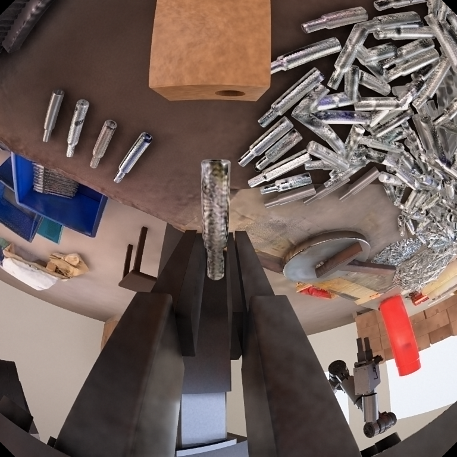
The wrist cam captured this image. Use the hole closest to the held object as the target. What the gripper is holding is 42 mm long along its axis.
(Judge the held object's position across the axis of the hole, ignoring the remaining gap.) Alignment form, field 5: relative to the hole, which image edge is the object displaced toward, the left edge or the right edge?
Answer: Left edge

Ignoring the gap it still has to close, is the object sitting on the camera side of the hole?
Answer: Yes

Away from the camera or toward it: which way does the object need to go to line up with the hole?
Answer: away

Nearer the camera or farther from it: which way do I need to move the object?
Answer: Farther from it.
